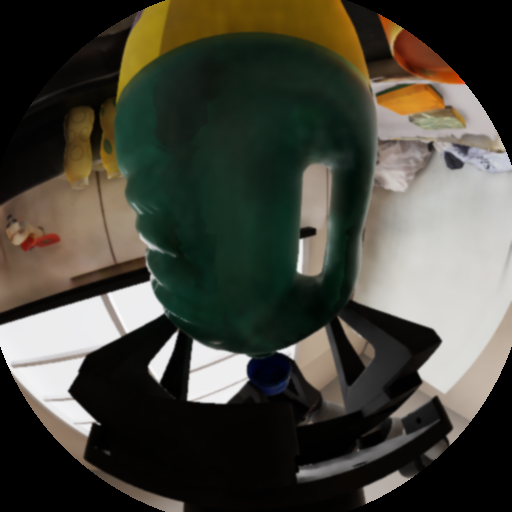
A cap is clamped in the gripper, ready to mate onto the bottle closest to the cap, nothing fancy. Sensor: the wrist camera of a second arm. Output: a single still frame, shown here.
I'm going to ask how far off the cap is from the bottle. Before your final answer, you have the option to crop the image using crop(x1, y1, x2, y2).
crop(230, 300, 340, 410)
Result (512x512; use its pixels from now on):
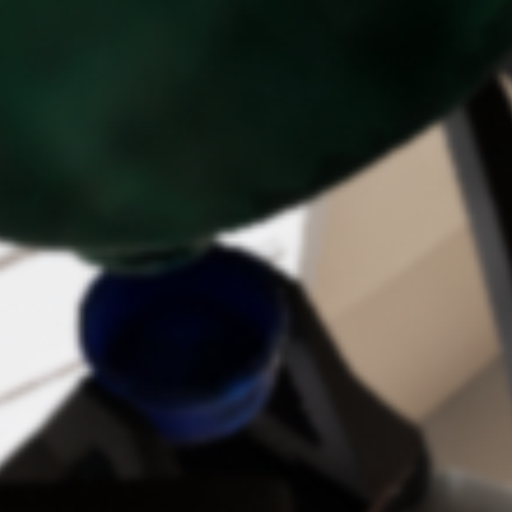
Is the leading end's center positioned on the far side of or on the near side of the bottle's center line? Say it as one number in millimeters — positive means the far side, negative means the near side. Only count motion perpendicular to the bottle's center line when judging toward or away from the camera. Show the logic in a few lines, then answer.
Leading end at [179, 313], bottle at [138, 206]
Gap along the axis ≈ 23.1 mm
Pushed straight on, it lands at [177, 228]
Its miss has a component of 24.6 px to the near side
Scale that way ≈ 4.99 px/mm
Offset = 24.6 / 4.99 = 4.9 mm
=> -4.9
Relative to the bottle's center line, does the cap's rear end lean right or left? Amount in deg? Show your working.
Leading end at [179, 313]
20 mm back along its center line: [185, 370]
If it were straight, that would be at [181, 370]
The difference has a component of 4.6 px right
At about 5.59 px/mm, that's 4.6 / 5.59 = 0.8 mm
Its rear end leans asin(0.8 / 20) = 2° that way, so its leading end points left
=> 2° right
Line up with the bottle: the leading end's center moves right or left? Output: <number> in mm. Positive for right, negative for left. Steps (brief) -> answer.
Leading end at [179, 313], bottle at [138, 206]
Gap along the axis ≈ 23.1 mm
Pushed straight on, it lands at [177, 228]
Its miss has a component of 37.7 px right
Scale that way ≈ 6.78 px/mm
Offset = 37.7 / 6.78 = 5.6 mm
=> -5.6
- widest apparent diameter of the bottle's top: 182 px
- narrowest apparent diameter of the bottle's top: 133 px
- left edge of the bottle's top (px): [47, 208]
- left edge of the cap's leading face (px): [74, 319]
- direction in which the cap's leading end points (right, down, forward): [-0.10, -0.92, -0.37]
